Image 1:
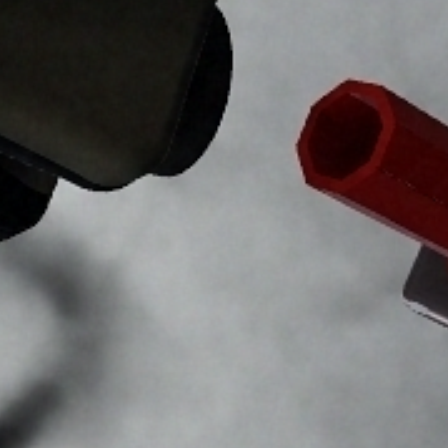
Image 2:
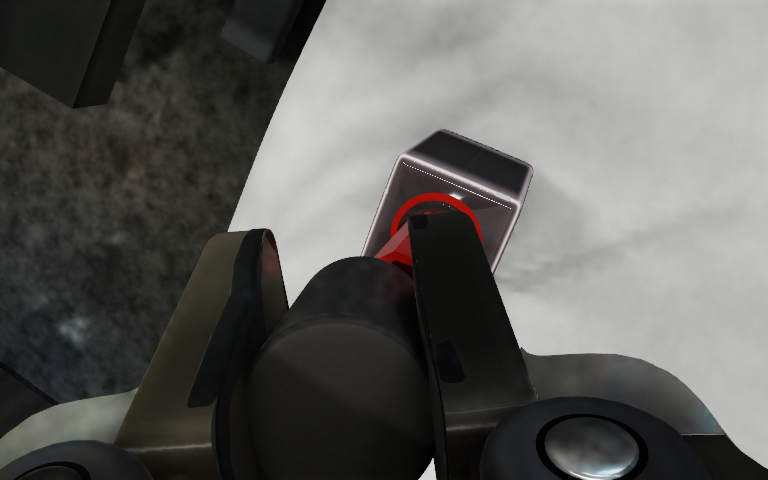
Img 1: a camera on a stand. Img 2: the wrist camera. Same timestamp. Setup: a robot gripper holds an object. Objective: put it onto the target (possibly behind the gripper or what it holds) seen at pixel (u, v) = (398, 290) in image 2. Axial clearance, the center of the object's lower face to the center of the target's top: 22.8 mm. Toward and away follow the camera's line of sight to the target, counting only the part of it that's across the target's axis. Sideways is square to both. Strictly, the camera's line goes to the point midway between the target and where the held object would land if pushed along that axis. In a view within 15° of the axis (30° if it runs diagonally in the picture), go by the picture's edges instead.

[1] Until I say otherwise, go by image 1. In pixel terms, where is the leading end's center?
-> [182, 86]
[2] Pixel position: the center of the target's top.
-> [344, 135]
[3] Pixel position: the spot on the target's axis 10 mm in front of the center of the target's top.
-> [281, 100]
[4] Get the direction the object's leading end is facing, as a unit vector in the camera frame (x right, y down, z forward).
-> [0.85, 0.17, 0.49]
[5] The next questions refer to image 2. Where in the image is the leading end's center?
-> [361, 321]
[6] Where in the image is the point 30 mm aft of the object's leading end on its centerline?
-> [343, 398]
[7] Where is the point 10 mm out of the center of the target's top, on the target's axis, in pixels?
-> [383, 312]
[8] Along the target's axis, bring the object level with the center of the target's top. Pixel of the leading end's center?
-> [399, 268]
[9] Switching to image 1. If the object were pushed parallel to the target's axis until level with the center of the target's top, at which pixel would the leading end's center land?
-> [337, 169]
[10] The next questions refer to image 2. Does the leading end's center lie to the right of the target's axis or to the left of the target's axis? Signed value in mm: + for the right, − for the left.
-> 0.2
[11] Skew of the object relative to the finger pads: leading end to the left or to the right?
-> Right
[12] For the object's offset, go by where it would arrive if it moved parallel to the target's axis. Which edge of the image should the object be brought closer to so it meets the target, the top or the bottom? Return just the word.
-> bottom
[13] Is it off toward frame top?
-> Yes
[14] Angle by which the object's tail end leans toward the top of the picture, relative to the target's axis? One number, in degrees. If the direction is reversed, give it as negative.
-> 9
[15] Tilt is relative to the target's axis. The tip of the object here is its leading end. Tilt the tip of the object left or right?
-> Right
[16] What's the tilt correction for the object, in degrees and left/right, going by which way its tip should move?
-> 12° right
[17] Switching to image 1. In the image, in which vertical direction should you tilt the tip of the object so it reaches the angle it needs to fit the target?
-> Down
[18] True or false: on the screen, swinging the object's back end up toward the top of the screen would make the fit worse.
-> False
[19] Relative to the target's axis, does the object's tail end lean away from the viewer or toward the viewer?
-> Away
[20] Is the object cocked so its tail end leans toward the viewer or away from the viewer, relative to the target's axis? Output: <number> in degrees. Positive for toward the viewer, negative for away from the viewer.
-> -7
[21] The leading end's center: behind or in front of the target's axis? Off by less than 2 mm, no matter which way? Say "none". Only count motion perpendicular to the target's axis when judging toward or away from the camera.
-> none
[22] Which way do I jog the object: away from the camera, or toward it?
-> away
